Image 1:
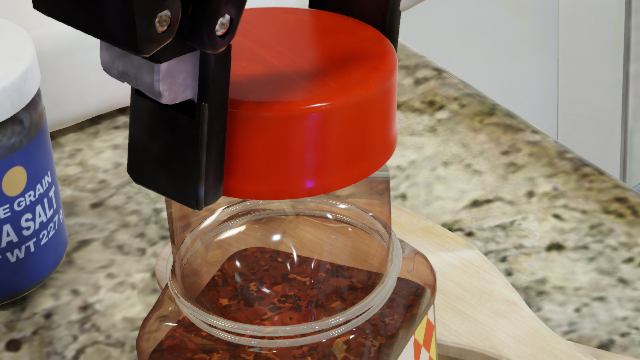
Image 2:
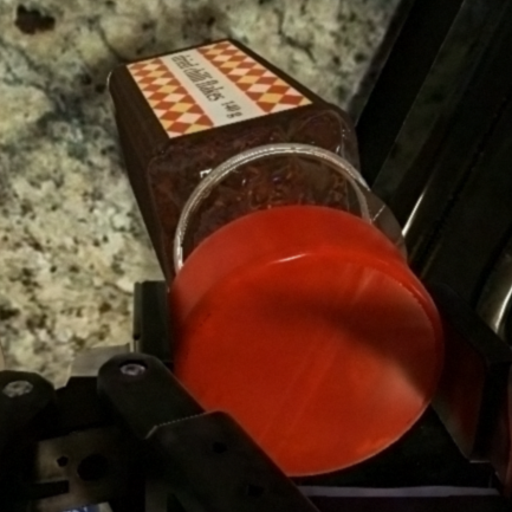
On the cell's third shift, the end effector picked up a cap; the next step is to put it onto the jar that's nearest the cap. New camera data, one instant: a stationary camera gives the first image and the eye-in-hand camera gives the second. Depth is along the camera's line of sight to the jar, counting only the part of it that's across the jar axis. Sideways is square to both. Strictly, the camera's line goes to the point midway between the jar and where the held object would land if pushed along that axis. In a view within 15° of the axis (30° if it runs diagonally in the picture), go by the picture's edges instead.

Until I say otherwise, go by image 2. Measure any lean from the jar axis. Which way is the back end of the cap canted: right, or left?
It's canted left.
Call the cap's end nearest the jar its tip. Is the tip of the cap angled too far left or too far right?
Too far right
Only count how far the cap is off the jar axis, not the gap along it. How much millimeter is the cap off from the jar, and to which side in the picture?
7.8 mm to the left
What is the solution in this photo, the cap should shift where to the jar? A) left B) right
B
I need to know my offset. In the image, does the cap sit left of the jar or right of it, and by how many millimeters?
Left of it, 7.8 mm
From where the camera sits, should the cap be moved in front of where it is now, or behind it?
in front
